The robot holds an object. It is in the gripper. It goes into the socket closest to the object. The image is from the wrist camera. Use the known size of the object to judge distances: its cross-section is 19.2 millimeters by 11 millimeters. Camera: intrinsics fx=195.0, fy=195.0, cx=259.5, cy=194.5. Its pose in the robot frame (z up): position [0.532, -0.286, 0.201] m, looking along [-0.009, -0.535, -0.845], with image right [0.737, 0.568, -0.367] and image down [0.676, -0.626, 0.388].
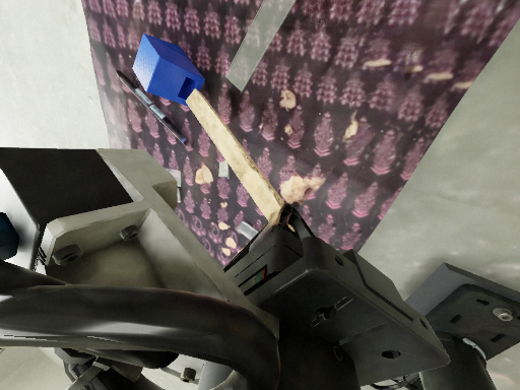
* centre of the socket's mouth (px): (188, 89)
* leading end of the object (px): (193, 97)
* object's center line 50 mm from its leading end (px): (212, 123)
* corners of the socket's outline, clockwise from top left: (186, 76), (198, 82), (189, 101), (177, 96)
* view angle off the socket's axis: 38 degrees
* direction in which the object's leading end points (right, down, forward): [-0.54, -0.76, 0.36]
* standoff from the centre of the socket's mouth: 2.9 mm
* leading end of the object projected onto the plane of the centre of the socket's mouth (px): (192, 95)
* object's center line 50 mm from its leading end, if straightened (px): (213, 124)
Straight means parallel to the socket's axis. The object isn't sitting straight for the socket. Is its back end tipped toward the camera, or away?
Toward
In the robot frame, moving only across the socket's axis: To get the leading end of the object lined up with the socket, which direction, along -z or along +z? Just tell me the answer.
+z
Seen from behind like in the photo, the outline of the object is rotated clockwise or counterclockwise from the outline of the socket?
clockwise
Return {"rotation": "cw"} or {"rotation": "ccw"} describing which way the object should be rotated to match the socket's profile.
{"rotation": "ccw"}
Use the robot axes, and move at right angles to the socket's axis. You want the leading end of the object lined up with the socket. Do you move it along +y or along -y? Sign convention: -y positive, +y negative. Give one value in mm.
-5.3
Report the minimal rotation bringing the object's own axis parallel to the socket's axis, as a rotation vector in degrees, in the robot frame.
[0, 1, -1]
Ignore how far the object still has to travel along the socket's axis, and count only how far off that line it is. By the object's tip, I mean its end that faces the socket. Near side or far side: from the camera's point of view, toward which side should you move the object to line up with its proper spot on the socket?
Near side
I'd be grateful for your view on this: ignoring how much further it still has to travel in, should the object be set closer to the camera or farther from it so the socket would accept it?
closer
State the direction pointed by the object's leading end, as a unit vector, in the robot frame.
[-0.92, -0.02, -0.40]
